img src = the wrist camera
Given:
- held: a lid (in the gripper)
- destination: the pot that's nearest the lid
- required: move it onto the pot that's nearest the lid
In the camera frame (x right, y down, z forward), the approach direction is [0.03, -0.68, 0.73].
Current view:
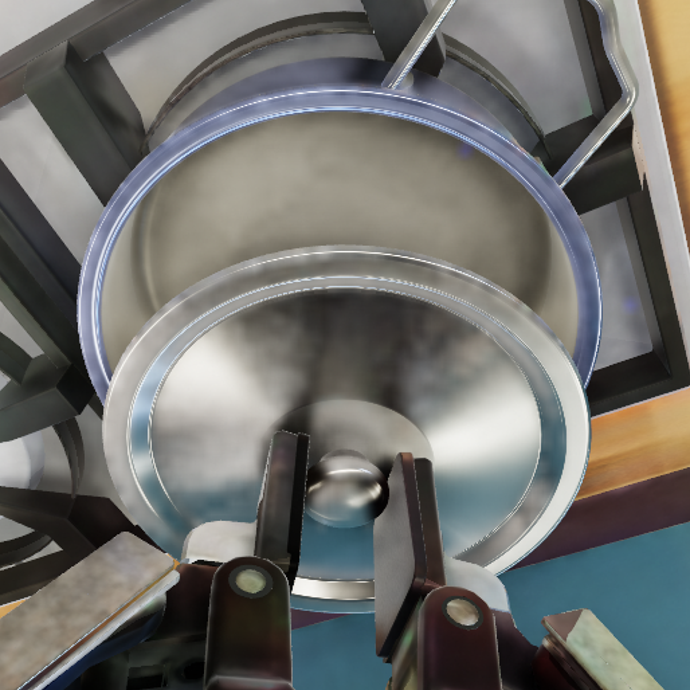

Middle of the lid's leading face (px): (344,455)
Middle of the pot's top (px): (337,359)
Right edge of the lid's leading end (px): (550,460)
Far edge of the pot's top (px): (333,534)
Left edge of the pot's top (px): (79,353)
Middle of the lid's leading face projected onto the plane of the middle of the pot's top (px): (344,452)
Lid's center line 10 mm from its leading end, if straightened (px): (344,488)

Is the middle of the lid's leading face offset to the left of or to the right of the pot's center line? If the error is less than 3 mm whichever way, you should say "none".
none

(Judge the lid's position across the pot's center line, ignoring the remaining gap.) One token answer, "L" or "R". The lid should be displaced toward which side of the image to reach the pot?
L

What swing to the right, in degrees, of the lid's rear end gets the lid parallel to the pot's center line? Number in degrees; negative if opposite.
0.0

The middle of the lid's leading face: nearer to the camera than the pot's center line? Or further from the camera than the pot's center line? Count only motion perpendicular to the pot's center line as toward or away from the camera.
Further

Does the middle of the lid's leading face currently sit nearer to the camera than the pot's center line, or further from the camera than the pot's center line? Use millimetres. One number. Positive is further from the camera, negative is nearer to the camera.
23.9
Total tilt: 0.2 degrees
